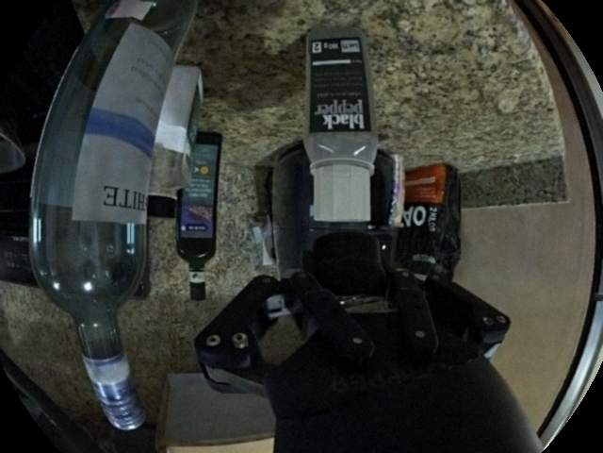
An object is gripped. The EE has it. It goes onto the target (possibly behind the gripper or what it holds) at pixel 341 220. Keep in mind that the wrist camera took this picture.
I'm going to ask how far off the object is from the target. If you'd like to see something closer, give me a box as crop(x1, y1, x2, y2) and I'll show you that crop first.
crop(270, 200, 400, 330)
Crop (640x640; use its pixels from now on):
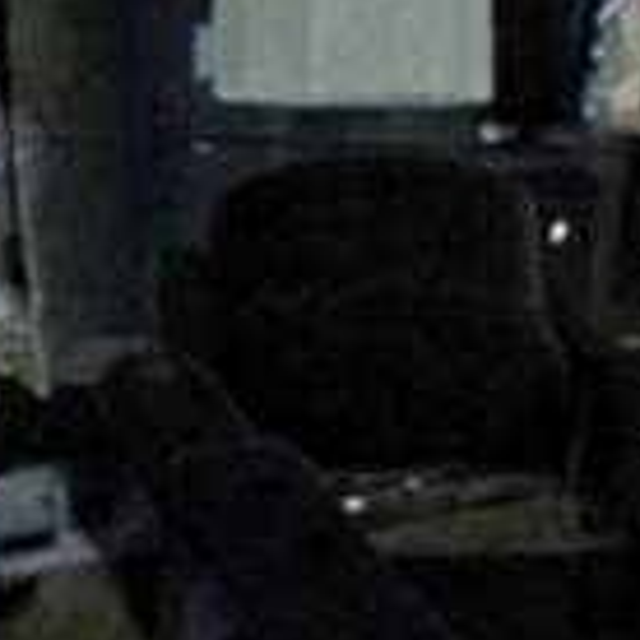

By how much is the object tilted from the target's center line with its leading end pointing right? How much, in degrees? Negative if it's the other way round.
-4

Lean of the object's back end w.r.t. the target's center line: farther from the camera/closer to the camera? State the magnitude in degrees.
24 degrees closer

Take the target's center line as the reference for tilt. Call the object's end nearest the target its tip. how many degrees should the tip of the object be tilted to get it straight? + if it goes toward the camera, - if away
+24°
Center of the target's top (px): (352,98)
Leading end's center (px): (370,220)
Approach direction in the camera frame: [0.02, -1.00, 0.03]
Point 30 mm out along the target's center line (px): (348,301)
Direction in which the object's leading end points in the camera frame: [0.02, -0.90, 0.44]
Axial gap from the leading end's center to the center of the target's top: 17 mm
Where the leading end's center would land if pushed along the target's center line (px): (372,95)
